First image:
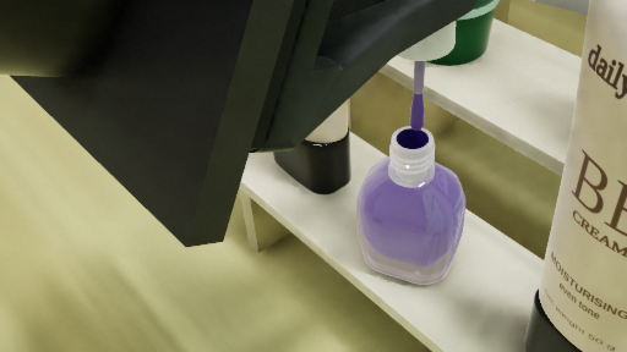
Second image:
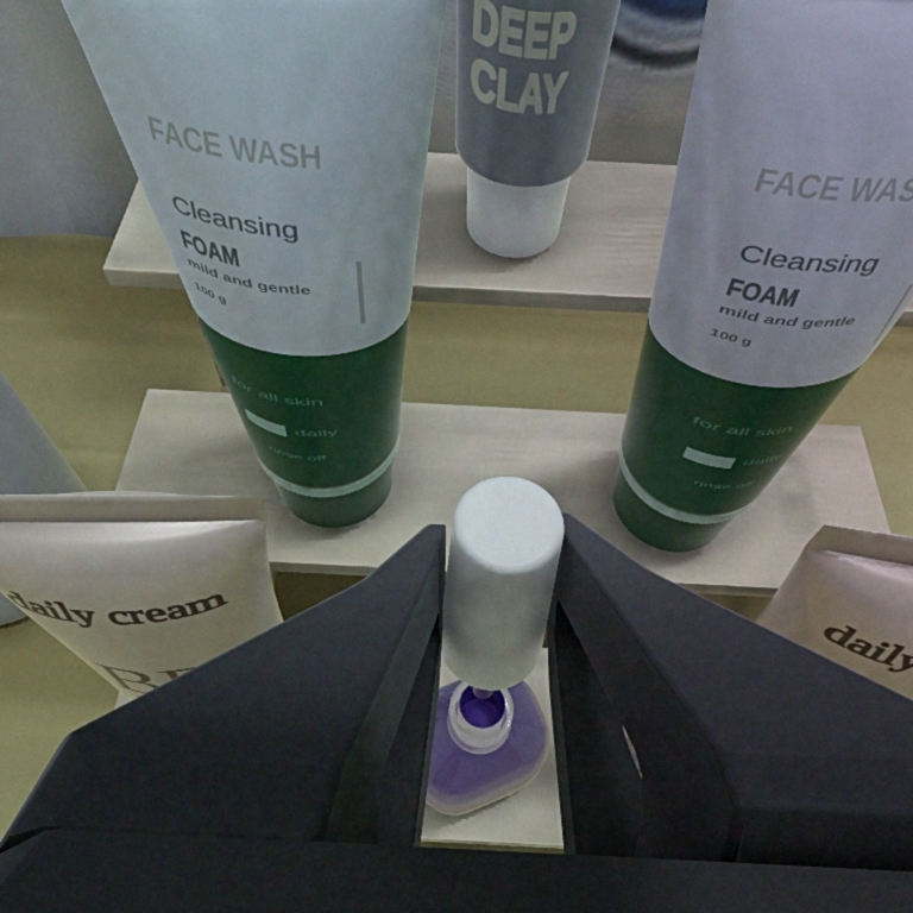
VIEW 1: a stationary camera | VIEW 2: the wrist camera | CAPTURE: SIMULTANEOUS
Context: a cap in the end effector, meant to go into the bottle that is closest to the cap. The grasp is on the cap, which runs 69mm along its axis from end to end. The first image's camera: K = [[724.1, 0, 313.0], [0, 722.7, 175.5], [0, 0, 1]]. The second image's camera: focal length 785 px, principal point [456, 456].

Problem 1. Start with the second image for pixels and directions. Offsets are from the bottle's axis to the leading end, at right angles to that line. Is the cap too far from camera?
Yes
